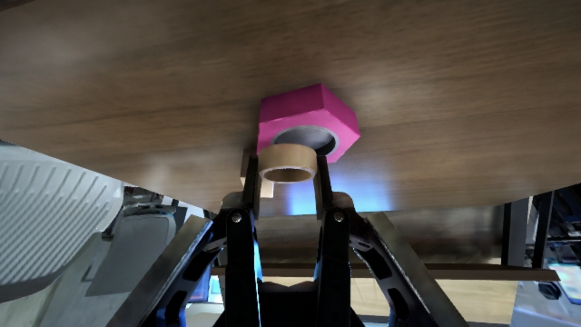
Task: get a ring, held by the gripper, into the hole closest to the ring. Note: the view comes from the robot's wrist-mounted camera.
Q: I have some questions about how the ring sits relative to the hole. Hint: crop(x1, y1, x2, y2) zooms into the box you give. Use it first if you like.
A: crop(200, 70, 360, 230)
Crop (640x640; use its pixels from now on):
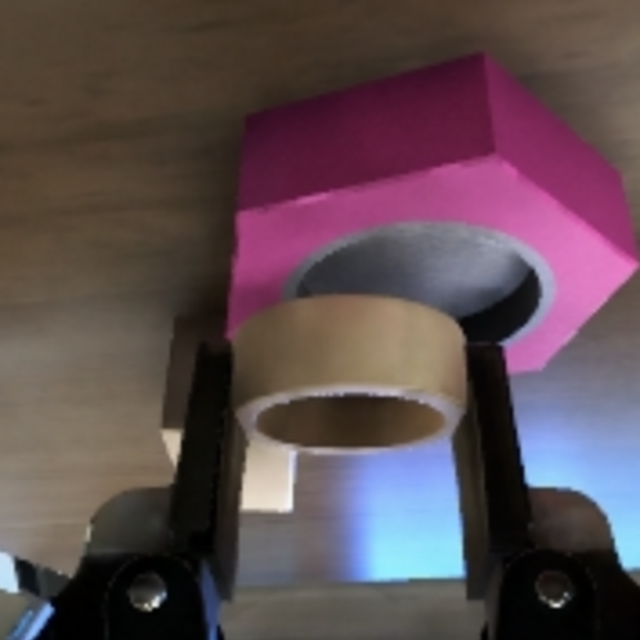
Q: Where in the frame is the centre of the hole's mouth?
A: (416, 307)
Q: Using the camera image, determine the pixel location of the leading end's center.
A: (348, 344)
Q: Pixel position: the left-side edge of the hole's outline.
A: (295, 310)
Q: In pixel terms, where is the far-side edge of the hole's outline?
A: (413, 363)
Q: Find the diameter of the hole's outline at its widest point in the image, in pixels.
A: 247 px
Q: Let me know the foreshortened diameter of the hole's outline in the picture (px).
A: 131 px
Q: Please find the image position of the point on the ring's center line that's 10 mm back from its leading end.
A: (349, 398)
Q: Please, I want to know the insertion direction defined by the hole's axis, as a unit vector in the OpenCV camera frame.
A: [-0.01, -0.90, 0.44]
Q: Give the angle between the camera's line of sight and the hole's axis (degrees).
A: 58.4°
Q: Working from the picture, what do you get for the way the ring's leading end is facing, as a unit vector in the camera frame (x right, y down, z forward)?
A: [-0.02, -0.94, 0.35]
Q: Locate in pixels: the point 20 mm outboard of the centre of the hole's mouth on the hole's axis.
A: (421, 411)
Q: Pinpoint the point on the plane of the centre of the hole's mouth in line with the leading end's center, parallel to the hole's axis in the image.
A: (348, 317)
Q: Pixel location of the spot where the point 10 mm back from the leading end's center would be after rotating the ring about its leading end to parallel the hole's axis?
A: (348, 395)
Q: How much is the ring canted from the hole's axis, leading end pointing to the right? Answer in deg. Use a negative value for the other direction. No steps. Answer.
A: -0.4
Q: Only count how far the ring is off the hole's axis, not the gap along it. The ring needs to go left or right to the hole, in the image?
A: Right
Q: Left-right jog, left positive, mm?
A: -12 mm
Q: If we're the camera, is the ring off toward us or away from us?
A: away from us
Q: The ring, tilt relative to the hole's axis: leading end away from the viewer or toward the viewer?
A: toward
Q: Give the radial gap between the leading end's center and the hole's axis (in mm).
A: 13 mm
